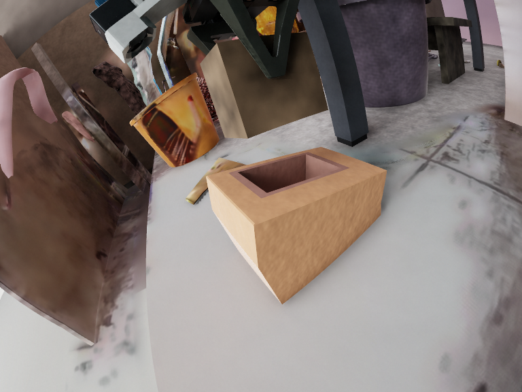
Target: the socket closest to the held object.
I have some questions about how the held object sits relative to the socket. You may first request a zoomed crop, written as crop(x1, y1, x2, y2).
crop(150, 30, 380, 260)
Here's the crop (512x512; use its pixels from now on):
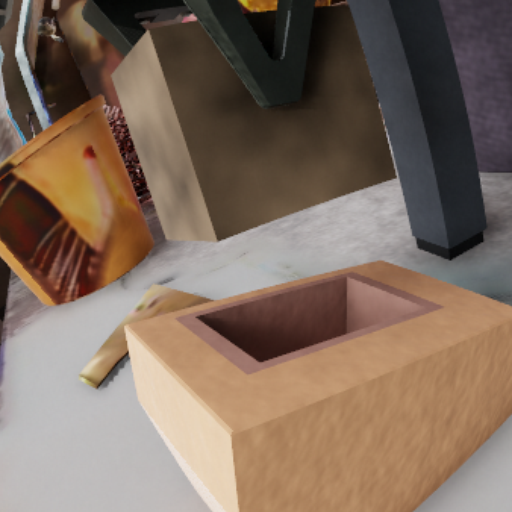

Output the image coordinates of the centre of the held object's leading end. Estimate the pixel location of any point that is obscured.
(280, 206)

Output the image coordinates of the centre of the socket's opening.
(312, 311)

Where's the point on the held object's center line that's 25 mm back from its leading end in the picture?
(262, 145)

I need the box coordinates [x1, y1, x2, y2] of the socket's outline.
[194, 276, 425, 362]

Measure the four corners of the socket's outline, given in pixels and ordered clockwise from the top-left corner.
(194, 316), (347, 276), (425, 307), (259, 362)

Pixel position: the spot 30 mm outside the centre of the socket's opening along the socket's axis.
(310, 238)

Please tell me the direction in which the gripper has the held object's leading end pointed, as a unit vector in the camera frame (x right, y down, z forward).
[0.28, 0.87, 0.41]

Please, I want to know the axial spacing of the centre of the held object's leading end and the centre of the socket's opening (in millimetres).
41.8

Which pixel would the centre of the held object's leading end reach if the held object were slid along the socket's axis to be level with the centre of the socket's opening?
(284, 306)

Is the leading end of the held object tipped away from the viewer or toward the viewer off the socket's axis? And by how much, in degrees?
2 deg toward

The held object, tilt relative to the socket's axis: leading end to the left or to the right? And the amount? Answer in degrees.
13 deg right

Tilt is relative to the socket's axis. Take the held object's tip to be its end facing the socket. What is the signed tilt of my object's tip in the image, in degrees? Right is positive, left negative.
13°

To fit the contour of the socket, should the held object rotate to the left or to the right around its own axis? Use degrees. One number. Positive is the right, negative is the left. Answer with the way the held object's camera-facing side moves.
+1

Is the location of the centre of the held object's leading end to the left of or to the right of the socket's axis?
Left

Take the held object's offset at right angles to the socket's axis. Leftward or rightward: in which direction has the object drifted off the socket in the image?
Leftward

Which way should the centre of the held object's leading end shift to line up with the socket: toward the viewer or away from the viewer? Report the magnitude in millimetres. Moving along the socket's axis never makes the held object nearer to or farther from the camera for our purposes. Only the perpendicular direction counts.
6.2 mm toward

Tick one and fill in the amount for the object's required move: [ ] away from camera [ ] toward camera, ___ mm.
Toward camera, 6.2 mm

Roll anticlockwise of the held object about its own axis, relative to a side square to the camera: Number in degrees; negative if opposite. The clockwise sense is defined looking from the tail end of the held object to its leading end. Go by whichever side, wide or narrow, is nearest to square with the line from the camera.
+31
